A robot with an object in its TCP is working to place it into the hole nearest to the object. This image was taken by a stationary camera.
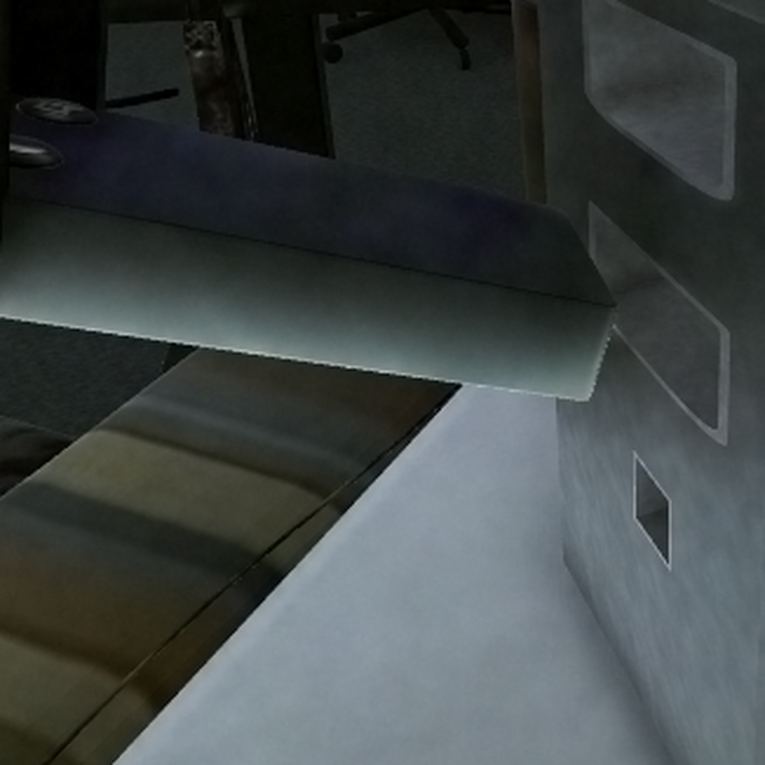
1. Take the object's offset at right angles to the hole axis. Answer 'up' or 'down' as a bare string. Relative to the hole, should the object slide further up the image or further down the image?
down
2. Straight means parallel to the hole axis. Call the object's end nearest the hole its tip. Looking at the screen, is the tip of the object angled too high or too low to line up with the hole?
Too low
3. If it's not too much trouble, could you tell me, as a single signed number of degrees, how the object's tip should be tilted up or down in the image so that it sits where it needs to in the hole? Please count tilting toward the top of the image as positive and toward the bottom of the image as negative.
+22.0°
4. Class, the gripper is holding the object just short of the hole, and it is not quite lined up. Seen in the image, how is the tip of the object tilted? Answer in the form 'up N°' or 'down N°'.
down 22.0°
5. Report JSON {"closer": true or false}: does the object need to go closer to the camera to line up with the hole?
{"closer": true}
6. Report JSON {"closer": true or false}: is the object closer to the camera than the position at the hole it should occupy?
{"closer": false}
